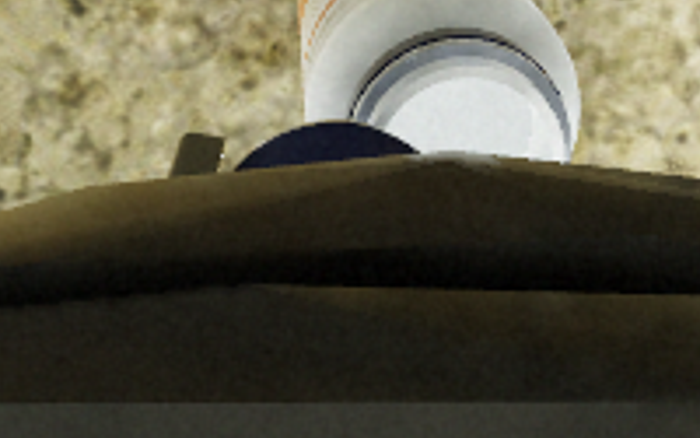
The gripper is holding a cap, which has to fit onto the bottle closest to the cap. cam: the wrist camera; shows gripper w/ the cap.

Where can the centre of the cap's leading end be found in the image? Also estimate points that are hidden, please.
[331, 255]

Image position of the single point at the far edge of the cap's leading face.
[365, 390]

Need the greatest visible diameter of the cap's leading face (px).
280 px

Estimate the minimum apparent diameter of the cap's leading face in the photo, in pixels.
263 px

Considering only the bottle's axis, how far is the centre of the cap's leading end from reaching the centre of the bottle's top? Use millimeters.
16.4 mm

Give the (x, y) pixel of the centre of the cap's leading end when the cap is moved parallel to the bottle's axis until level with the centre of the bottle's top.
[327, 205]

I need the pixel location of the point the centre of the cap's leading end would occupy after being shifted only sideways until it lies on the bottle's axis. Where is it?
[482, 210]

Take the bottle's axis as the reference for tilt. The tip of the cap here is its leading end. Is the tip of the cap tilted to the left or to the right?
The tip is tilted to the left.

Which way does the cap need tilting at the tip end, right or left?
Right

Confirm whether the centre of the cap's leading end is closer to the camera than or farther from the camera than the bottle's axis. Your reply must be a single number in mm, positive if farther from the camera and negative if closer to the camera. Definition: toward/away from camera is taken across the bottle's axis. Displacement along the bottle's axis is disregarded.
0.5

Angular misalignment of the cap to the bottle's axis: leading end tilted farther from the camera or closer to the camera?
farther

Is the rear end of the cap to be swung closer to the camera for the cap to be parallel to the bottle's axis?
no
